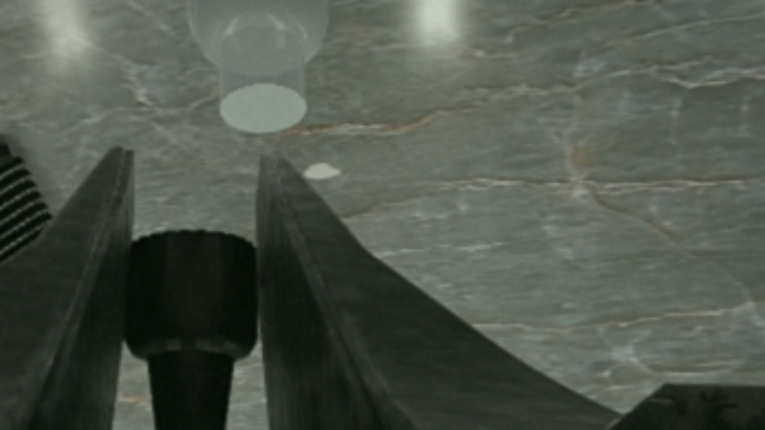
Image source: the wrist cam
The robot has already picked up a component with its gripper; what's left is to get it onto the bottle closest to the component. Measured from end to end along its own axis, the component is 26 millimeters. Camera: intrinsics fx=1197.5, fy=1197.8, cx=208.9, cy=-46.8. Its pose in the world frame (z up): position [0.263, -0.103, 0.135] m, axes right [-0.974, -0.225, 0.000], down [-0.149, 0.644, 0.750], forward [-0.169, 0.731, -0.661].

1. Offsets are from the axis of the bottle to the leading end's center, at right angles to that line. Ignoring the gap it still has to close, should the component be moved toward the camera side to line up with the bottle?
No

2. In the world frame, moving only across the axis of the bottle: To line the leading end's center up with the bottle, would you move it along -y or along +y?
+y

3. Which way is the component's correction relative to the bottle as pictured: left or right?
Right

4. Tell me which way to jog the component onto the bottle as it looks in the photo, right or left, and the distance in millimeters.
Right, 9 millimeters

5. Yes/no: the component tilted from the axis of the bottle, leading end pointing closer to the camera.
yes

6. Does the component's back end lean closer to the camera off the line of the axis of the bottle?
no

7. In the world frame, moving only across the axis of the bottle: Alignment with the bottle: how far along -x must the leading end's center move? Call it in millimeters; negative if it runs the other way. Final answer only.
10

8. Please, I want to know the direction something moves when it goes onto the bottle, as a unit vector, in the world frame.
[0.00, 0.00, -1.00]

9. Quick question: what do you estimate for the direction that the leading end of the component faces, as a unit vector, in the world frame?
[0.04, -0.19, -0.98]

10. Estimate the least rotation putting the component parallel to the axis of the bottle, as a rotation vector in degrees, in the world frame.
[11, 2, 0]
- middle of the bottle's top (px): [262, 109]
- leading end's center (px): [191, 248]
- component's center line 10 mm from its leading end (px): [191, 335]
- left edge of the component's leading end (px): [127, 248]
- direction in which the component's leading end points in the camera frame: [0.00, -0.86, 0.50]
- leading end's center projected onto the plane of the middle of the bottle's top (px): [193, 85]
